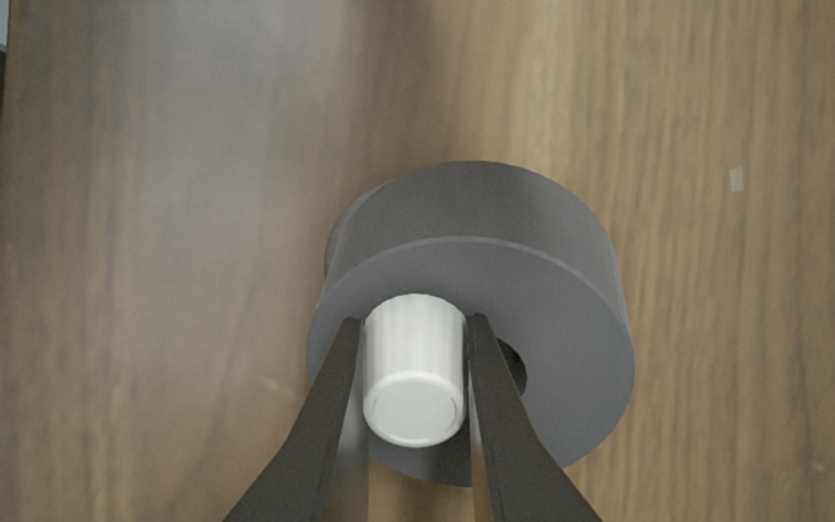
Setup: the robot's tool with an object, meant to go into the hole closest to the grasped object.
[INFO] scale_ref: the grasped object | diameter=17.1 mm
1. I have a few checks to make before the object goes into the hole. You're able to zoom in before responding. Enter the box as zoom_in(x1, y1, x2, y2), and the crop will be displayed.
zoom_in(240, 130, 580, 470)
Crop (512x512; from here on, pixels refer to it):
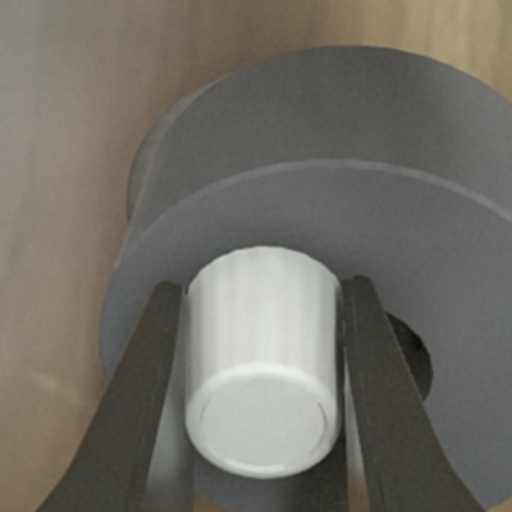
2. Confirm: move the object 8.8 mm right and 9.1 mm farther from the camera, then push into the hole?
No. Tilt the object's back end 5 deg left, pivoting on its leading end. Then make that move, and slide it straight in.
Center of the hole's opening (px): (341, 372)
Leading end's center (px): (266, 309)
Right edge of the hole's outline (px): (432, 383)
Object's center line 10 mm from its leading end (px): (264, 374)
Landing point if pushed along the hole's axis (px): (268, 298)
